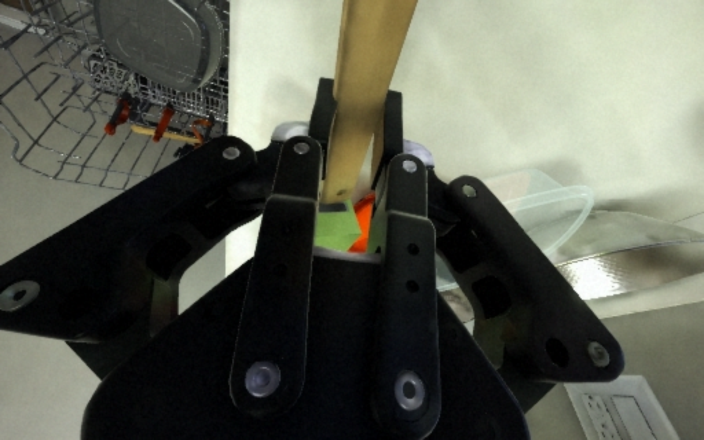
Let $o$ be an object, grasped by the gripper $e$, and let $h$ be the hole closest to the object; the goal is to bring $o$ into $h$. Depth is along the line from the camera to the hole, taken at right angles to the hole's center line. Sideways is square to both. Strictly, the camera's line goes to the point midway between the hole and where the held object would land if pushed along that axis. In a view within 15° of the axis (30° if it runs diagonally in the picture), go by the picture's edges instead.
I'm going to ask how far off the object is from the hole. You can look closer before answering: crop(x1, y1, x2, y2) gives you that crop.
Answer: crop(280, 100, 420, 240)
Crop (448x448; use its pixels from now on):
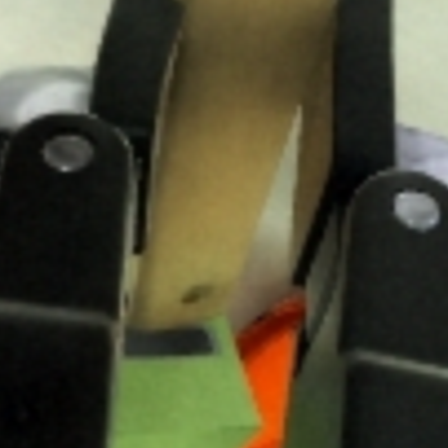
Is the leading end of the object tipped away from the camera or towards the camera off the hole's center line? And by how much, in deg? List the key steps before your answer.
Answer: Leading end at (175, 316)
50 mm back along its center line: (201, 202)
If it were straight, that would be at (266, 162)
The difference has a component of 54.8 px towards the camera
At about 3.44 px/mm, that's 54.8 / 3.44 = 15.9 mm
Its rear end leans asin(15.9 / 50) = 19° that way, so its leading end points away from the camera
Answer: away, 19°
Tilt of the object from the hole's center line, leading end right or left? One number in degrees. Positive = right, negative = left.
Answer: +7
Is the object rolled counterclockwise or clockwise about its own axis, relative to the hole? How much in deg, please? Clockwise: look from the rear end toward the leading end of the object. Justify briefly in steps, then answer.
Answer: Across its leading end, its midline runs from (132, 323) to (218, 308)
Matched to the hole, that would run from (132, 323) to (218, 309)
So it's rolled about 0°
Answer: 0°
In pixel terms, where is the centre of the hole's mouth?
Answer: (163, 341)
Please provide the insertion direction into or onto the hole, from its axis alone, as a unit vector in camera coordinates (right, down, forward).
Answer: [-0.39, 0.51, 0.77]
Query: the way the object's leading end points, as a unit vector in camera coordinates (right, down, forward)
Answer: [-0.16, 0.32, 0.93]
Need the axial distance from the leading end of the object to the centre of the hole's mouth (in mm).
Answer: 9.7 mm
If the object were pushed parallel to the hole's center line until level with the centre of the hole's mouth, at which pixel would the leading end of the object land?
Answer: (162, 338)
